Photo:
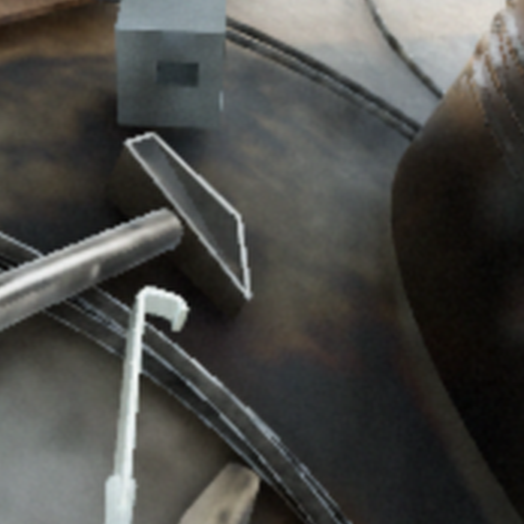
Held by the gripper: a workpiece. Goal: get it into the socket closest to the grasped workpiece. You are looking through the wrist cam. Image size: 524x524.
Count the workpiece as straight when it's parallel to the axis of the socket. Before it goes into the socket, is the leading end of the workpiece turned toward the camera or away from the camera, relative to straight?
away

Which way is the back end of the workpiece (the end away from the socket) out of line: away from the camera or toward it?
Toward it

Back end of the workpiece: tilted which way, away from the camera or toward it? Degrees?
Toward the camera, 4.3°

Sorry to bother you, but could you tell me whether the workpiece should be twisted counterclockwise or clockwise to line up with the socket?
Counterclockwise

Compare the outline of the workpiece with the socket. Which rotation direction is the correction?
Counterclockwise

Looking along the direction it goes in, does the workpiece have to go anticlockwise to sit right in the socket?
Yes
